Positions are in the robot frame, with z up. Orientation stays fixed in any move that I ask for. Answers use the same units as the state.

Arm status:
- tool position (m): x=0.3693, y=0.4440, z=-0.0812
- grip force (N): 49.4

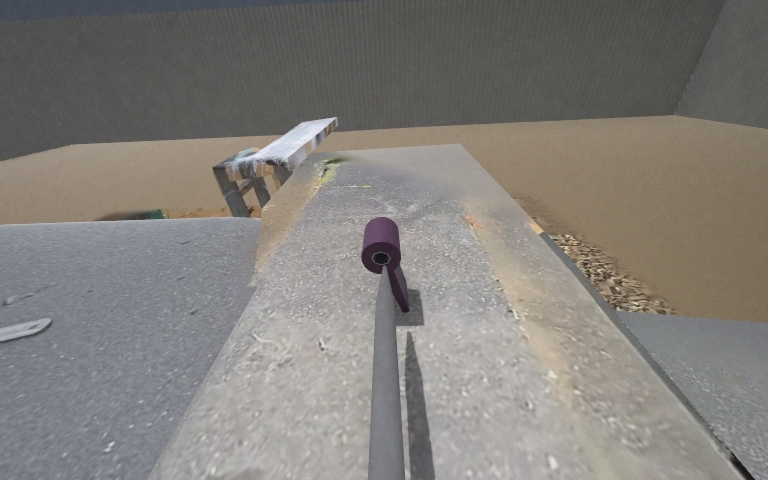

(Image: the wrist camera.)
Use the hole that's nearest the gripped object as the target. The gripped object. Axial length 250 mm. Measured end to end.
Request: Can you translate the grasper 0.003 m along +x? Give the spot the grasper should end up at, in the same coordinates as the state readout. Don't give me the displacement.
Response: x=0.3723, y=0.4440, z=-0.0812
